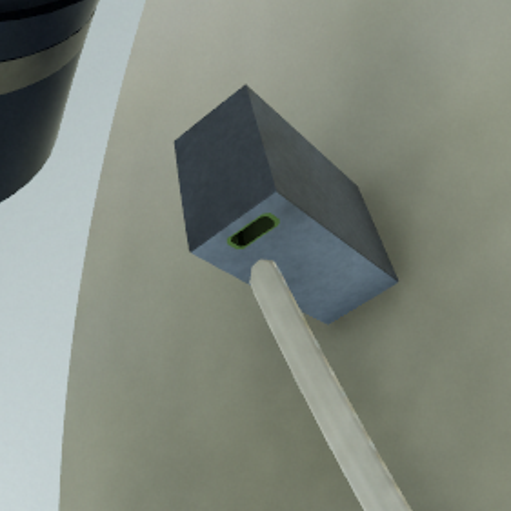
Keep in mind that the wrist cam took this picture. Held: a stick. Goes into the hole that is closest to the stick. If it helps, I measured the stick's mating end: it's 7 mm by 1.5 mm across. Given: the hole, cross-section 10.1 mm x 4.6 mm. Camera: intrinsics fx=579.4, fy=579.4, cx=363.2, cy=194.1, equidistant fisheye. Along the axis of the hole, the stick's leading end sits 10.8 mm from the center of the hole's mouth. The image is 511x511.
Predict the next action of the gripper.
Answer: Tilt the stick's tail end 9° left, pivoting on its leading end. Twist it 8° clockwise, as seen from its tail end. Shift the stick 3 mm to the far side. Then slide it straight in.
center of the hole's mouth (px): (252, 231)
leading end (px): (258, 264)
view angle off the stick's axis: 55°
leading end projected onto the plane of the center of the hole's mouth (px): (247, 222)
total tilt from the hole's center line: 9°
